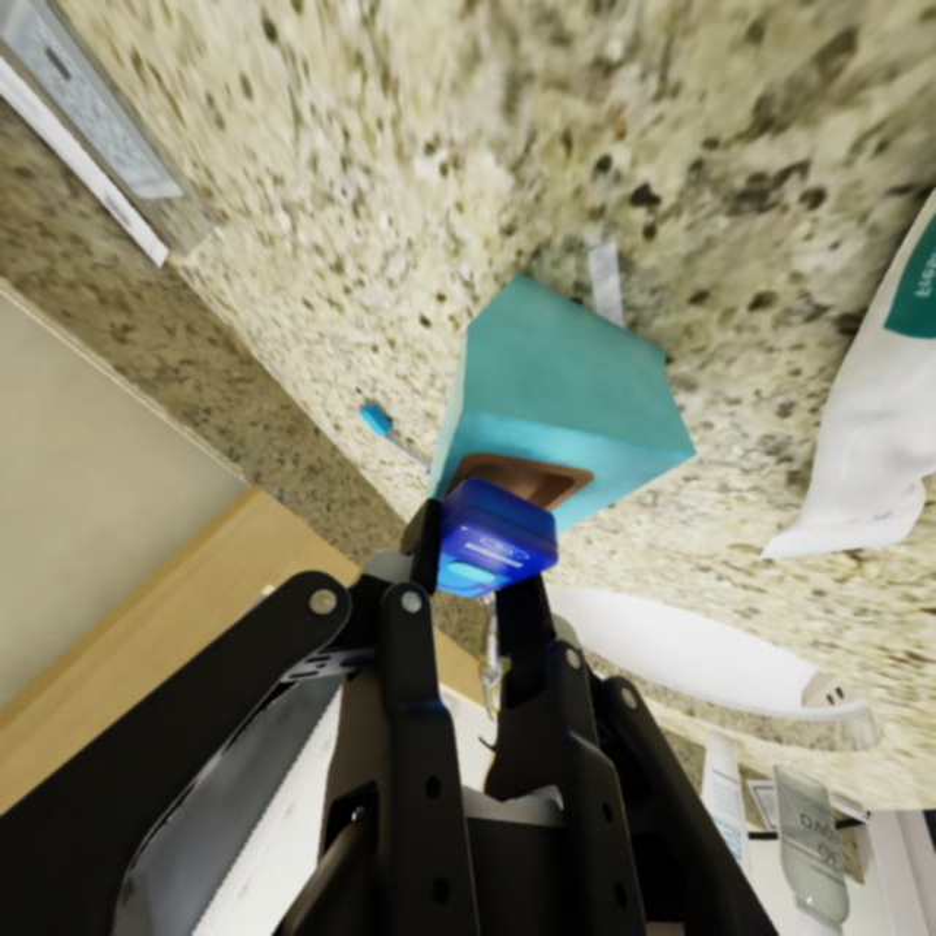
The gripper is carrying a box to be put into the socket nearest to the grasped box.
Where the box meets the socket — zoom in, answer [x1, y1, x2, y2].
[310, 340, 650, 680]
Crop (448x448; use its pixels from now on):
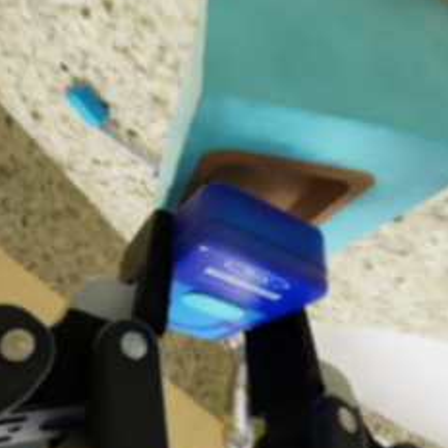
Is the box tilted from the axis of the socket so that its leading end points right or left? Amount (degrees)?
4° right
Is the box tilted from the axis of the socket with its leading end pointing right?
yes
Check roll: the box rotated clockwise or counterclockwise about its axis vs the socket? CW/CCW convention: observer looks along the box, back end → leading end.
clockwise
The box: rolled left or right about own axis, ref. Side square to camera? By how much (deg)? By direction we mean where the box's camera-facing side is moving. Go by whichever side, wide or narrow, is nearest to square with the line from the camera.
29° right
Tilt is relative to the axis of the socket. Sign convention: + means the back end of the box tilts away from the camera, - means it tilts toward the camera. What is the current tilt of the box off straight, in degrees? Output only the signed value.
-12
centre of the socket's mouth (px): (253, 214)
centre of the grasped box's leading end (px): (218, 245)
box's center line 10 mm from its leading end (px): (214, 275)
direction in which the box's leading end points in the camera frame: [0.12, -0.74, 0.66]
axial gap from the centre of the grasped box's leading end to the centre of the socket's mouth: 10.9 mm
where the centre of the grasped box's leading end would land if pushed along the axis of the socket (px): (219, 212)
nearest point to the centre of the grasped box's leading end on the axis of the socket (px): (253, 247)
